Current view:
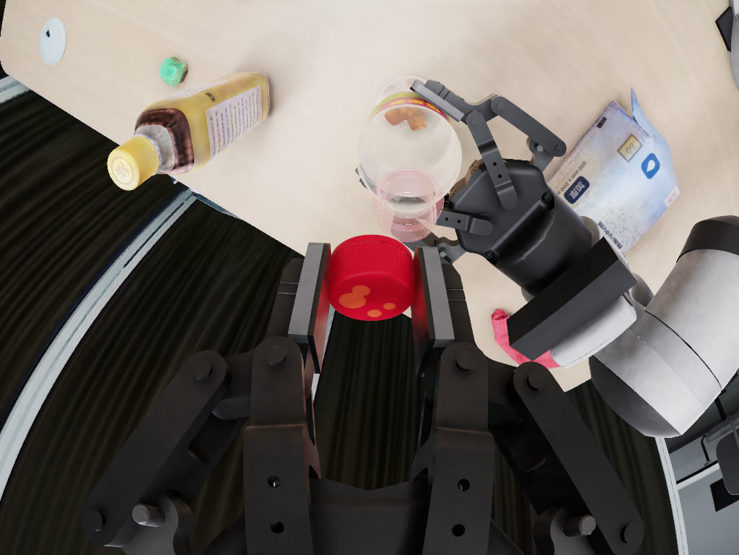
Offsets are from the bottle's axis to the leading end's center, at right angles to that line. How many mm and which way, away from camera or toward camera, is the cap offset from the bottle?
2.9 mm away from the camera.

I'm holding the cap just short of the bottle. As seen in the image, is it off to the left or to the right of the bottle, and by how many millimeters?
To the left, 12.2 mm

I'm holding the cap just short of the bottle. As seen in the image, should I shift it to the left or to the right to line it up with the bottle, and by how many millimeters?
To the right, 12.2 mm

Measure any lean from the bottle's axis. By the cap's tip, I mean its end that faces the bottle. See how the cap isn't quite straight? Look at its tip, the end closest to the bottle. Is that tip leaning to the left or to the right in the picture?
Left

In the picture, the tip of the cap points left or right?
left

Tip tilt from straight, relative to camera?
10° toward the camera.

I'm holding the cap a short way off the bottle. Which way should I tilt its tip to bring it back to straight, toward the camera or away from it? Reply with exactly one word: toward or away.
away

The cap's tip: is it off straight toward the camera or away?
Toward, by 10°.
